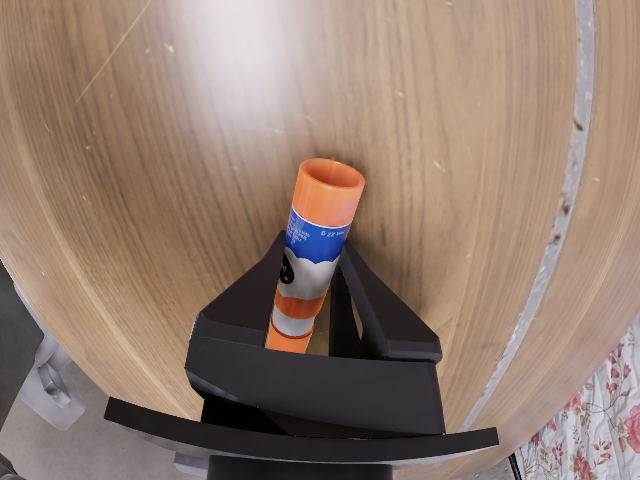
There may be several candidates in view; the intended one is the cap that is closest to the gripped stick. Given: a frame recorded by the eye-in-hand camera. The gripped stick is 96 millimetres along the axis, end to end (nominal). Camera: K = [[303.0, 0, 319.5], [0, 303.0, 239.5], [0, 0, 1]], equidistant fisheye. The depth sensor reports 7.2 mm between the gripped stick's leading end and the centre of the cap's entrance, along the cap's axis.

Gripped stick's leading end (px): (292, 319)
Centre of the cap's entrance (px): (292, 322)
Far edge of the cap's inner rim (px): (296, 308)
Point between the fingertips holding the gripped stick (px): (311, 242)
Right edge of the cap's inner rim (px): (312, 327)
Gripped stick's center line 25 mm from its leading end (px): (300, 292)
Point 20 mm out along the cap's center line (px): (298, 299)
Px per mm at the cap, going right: 1.6
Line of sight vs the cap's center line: 42°
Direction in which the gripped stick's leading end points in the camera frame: [-0.22, 0.77, 0.60]
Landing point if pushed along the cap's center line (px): (290, 327)
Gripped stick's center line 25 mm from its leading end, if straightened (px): (300, 289)

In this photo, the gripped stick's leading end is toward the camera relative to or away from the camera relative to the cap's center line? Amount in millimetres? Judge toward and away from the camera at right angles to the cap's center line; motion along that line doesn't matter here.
4 mm toward

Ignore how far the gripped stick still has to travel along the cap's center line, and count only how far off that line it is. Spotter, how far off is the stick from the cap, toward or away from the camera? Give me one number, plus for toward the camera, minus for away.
+4 mm

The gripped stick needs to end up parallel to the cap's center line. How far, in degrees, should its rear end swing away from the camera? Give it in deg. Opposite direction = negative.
5

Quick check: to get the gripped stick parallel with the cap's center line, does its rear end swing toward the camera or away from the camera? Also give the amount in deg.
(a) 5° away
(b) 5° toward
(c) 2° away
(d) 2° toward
a
